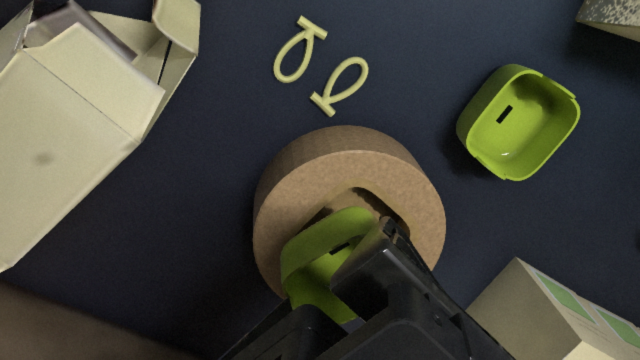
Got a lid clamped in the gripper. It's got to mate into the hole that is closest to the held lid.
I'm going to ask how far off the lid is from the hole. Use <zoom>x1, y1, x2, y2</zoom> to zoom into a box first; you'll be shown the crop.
<zoom>200, 90, 470, 360</zoom>
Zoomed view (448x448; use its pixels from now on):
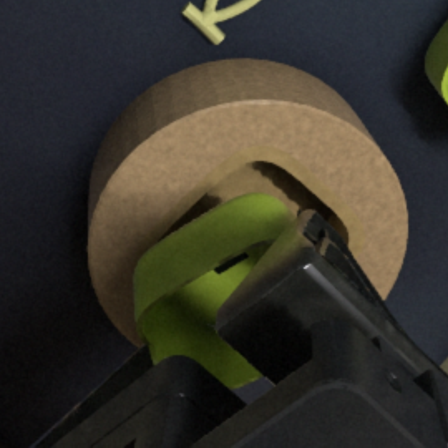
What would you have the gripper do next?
Swing the lid's rear end 12 deg closer to the camera, pivoting on its leading end. Twist it 10 deg counterclockwise, as seen from its rear end. Move the lid 6 mm right and 8 mm farther from the camera. Then push it straight in.
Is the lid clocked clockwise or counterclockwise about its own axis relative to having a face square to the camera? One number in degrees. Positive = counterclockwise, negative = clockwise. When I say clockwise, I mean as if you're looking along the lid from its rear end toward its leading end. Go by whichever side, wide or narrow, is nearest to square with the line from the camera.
22
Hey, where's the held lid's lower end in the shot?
(229, 258)
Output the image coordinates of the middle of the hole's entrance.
(250, 250)
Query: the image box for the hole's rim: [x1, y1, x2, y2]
[153, 161, 347, 331]
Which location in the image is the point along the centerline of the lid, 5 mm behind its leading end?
(233, 271)
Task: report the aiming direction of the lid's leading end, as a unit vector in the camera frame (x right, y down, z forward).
[-0.16, -0.60, 0.79]
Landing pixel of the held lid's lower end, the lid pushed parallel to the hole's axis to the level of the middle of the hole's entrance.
(223, 232)
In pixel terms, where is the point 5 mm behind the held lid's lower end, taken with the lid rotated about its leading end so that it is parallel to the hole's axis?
(232, 268)
